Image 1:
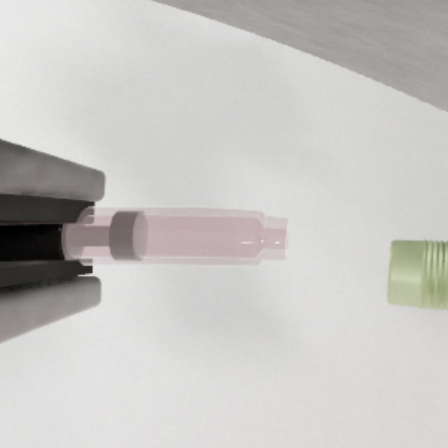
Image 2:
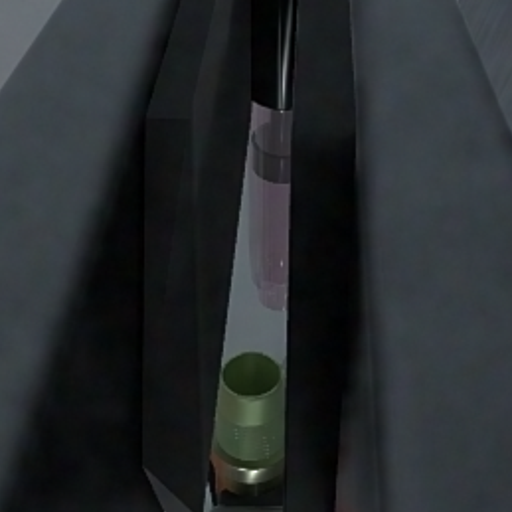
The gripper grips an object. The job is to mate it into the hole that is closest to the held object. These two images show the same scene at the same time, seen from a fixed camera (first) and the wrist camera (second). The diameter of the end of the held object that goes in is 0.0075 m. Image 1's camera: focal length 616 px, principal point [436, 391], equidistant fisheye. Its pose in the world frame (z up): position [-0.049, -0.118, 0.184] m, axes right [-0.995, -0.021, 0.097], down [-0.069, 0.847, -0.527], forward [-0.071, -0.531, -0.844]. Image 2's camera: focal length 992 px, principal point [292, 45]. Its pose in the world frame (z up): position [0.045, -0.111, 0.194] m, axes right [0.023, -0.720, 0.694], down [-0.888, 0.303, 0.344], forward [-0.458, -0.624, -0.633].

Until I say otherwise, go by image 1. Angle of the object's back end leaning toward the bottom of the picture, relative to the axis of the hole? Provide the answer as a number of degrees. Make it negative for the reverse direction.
0

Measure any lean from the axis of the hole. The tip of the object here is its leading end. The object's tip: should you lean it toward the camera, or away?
toward

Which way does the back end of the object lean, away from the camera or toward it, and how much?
Toward the camera, 6 degrees.

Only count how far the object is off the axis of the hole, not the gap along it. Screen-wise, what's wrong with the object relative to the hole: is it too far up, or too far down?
It's too far up on the screen.
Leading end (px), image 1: [287, 239]
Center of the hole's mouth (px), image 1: [389, 272]
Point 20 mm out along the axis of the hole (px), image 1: [235, 265]
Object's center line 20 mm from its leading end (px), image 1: [138, 236]
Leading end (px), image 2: [280, 293]
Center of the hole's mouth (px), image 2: [251, 374]
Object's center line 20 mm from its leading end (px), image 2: [282, 161]
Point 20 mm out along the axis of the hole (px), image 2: [250, 244]
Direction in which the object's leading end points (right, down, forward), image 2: [-0.02, 0.84, 0.54]
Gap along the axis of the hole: 13.2 mm
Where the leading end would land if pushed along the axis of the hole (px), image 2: [279, 376]
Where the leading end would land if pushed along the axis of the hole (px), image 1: [391, 244]

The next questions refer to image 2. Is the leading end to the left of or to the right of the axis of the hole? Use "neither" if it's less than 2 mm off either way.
Right

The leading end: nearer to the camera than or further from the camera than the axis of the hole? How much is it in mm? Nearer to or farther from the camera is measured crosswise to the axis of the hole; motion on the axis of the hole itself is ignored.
Nearer, 0.4 mm
